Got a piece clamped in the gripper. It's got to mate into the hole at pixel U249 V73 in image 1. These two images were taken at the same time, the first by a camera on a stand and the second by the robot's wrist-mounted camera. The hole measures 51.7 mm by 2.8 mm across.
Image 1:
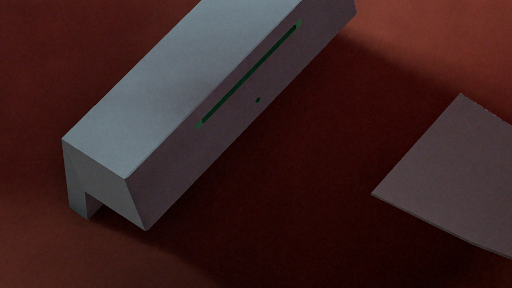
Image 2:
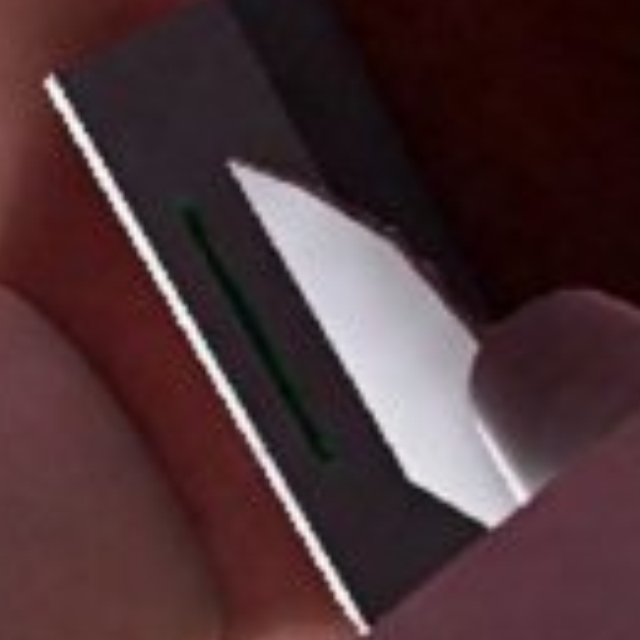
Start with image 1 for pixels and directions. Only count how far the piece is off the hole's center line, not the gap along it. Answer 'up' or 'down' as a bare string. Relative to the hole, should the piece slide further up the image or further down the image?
down
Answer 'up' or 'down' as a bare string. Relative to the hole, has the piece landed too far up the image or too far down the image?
up
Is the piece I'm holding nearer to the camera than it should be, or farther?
It's farther than it should be.
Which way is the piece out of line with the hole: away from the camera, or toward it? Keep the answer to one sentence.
It is out of line away from the camera.
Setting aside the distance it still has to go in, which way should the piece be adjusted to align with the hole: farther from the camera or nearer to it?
Nearer
